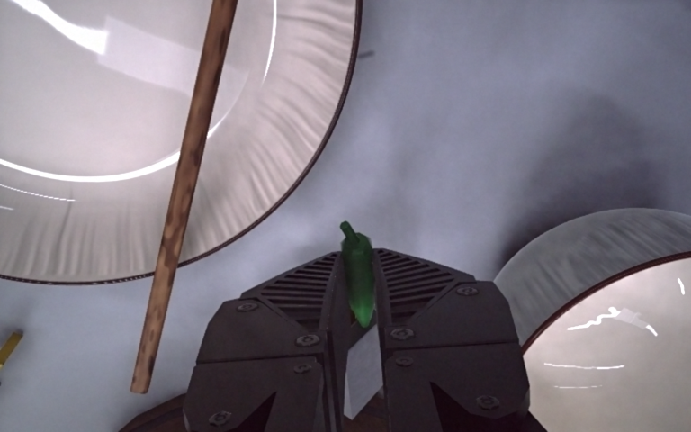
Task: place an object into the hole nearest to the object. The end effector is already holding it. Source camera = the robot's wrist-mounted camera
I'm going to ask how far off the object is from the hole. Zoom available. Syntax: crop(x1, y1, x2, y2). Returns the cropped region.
crop(300, 230, 450, 380)
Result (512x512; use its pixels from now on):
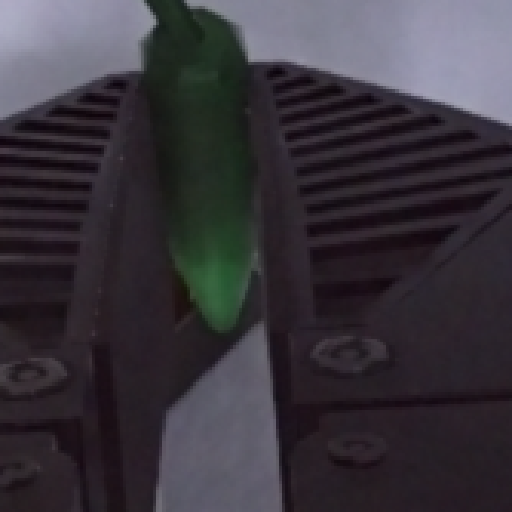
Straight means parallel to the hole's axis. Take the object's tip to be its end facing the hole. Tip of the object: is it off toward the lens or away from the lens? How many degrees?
Away from the lens, 14°
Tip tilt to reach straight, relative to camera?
14° toward the camera.
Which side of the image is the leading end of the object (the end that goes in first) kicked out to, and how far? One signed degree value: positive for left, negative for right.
-2°
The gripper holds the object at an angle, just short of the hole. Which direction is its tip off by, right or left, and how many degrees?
Right, 2 degrees
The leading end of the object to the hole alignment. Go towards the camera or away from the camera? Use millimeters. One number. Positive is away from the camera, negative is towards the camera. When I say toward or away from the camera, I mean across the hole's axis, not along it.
5.9
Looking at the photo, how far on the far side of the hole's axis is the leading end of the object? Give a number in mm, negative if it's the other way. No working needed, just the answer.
-5.9
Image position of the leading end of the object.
(222, 322)
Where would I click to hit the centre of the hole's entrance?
(139, 299)
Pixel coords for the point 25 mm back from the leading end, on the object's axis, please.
(208, 187)
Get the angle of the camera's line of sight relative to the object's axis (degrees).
32
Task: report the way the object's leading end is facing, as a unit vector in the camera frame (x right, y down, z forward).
[0.09, 0.71, 0.70]
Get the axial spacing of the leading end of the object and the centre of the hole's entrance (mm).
0.8
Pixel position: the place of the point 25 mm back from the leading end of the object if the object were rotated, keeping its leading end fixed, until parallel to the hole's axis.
(209, 145)
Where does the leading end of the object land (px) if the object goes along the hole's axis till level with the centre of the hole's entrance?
(223, 327)
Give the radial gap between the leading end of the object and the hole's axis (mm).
11.1
